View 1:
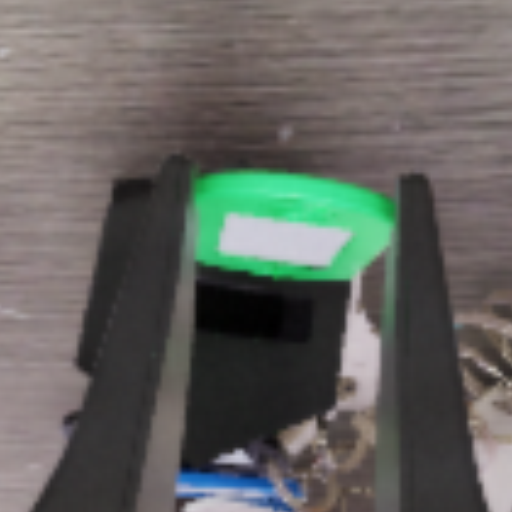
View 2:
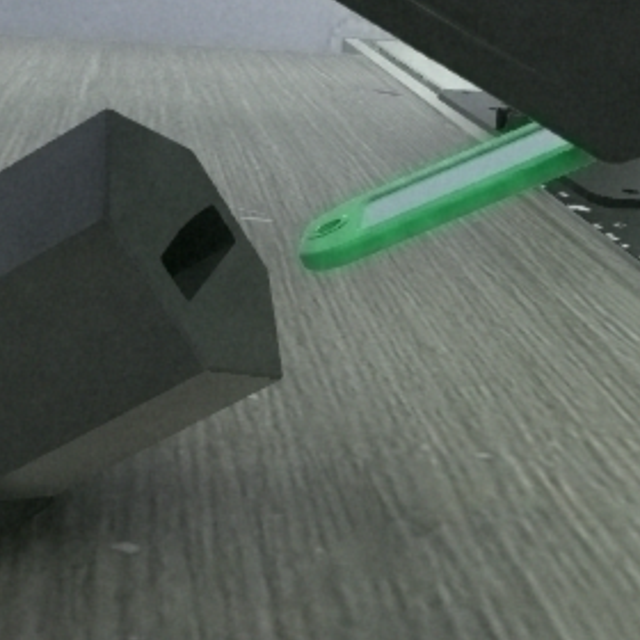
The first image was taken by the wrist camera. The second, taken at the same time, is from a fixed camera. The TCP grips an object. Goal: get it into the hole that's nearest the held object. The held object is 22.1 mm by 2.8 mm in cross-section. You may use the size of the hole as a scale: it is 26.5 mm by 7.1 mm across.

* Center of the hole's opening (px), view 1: [219, 306]
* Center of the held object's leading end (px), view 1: [266, 265]
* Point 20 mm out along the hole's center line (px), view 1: [234, 306]
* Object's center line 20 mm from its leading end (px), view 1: [279, 239]
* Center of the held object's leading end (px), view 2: [303, 248]
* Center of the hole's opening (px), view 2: [200, 246]
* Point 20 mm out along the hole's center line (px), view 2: [330, 175]
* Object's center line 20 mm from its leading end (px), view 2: [449, 186]
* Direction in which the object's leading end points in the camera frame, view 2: [-0.92, 0.38, 0.10]
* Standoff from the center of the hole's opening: 13.1 mm
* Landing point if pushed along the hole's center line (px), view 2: [217, 294]
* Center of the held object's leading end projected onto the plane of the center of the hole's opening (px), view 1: [254, 268]

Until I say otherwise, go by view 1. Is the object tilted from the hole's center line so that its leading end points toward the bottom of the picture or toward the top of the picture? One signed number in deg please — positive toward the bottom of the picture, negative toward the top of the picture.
7

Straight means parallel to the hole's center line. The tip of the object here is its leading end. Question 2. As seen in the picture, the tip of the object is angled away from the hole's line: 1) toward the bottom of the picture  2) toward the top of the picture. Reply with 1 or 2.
1

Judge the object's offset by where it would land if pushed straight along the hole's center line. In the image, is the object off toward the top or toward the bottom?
Top

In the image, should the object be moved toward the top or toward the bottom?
Bottom

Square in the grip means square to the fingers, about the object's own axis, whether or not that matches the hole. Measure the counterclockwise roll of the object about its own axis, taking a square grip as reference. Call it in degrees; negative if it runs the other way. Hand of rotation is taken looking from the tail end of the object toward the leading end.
-2

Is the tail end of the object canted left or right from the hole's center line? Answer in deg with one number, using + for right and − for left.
-3

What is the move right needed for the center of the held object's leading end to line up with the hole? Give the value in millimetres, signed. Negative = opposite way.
-4.9

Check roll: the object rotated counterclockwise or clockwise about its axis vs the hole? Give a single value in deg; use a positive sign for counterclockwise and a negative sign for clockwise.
2

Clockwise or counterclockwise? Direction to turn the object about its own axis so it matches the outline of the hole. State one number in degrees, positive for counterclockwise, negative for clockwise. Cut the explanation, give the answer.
-2
